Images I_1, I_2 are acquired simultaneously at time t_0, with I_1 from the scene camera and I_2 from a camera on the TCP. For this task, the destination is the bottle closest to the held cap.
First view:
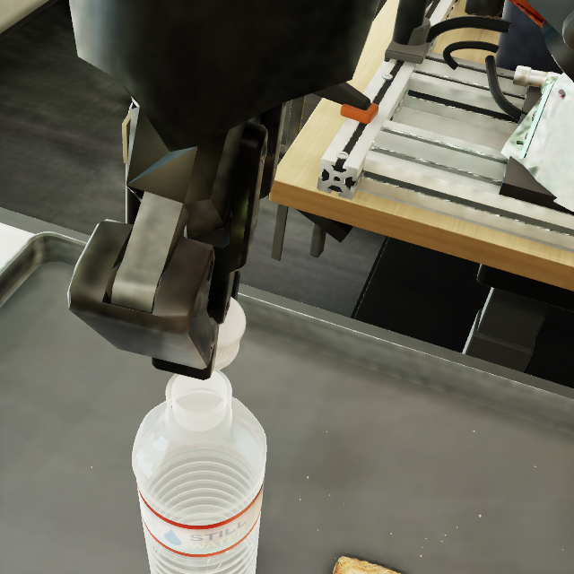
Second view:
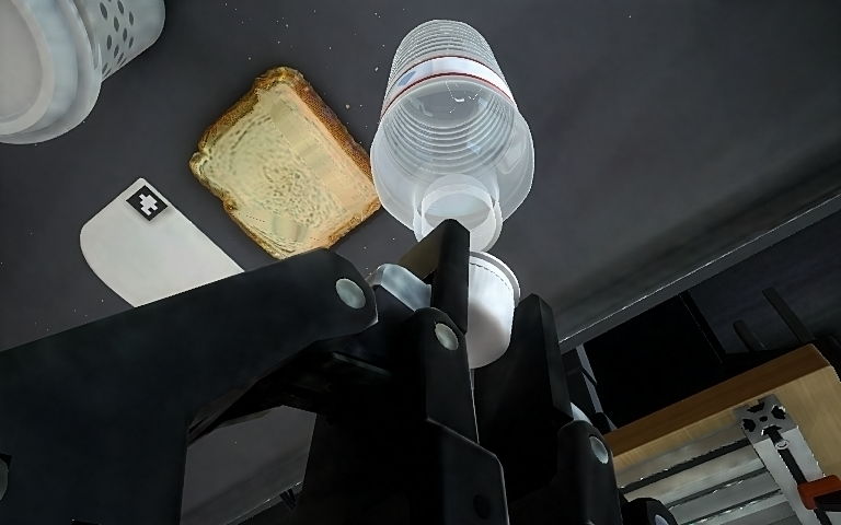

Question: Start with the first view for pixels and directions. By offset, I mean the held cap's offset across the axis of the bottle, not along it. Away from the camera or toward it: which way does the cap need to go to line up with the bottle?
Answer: toward
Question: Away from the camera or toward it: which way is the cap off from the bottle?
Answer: away
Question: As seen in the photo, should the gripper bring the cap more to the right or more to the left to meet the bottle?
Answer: It should bring it more to the left.
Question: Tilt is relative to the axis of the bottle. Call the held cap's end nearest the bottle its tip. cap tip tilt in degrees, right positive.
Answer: -12
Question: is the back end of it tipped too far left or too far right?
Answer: right
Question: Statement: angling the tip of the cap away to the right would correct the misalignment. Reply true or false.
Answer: true
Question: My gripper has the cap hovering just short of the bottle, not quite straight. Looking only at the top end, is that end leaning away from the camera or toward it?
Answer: Toward the camera.
